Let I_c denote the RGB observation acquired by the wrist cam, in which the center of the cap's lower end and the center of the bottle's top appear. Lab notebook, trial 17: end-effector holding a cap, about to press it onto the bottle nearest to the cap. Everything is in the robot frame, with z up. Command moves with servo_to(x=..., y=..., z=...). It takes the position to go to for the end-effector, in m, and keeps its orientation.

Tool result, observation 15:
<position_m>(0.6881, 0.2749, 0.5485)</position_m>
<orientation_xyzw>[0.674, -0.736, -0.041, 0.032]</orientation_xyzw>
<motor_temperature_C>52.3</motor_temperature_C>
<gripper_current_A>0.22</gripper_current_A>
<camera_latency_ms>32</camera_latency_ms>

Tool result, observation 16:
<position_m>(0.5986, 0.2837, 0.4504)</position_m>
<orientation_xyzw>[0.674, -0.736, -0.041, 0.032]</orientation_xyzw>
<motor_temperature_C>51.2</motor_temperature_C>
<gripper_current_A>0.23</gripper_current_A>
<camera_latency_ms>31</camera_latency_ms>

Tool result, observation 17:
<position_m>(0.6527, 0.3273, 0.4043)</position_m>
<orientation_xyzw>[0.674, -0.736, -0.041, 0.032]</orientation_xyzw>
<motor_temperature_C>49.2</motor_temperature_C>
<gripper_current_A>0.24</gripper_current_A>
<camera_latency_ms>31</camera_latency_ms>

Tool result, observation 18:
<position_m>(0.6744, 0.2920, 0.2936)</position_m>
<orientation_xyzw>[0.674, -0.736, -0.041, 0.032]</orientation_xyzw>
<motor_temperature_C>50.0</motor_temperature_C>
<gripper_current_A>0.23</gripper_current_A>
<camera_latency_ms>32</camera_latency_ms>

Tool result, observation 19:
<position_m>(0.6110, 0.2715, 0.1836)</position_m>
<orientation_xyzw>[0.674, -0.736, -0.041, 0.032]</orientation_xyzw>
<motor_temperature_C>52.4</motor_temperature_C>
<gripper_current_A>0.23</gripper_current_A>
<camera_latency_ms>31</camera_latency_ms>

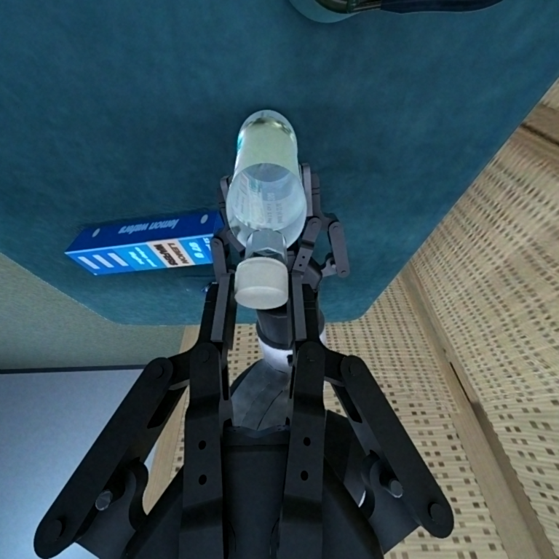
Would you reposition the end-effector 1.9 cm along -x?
servo_to(x=0.5920, y=0.2715, z=0.1836)
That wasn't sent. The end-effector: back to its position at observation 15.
servo_to(x=0.6881, y=0.2749, z=0.5485)
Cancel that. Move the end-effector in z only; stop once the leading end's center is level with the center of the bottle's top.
servo_to(x=0.6110, y=0.2715, z=0.1798)
